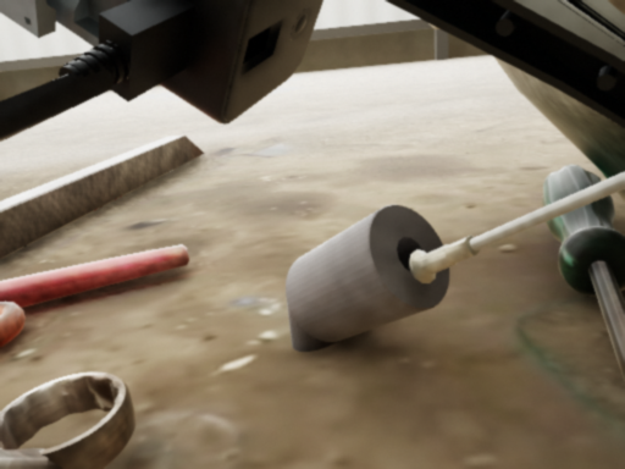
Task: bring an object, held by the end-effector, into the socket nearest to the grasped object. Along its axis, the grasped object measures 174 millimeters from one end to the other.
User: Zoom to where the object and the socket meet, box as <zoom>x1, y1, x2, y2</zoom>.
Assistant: <zoom>370, 220, 500, 350</zoom>
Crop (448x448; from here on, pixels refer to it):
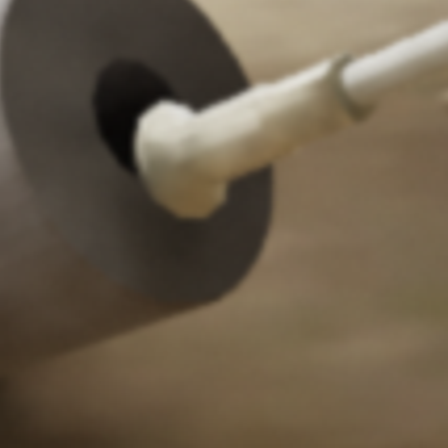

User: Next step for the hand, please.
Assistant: Shift the object 4.0 mm toward the top of the picture and 2.3 mm further from the camera. Then guide it straight in.
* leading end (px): (163,168)
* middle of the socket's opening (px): (142,120)
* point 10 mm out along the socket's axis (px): (236,76)
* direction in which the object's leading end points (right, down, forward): [-0.58, 0.36, 0.73]
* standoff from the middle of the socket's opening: 1.7 mm
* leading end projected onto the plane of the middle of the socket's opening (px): (147,175)
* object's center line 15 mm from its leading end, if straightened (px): (313,102)
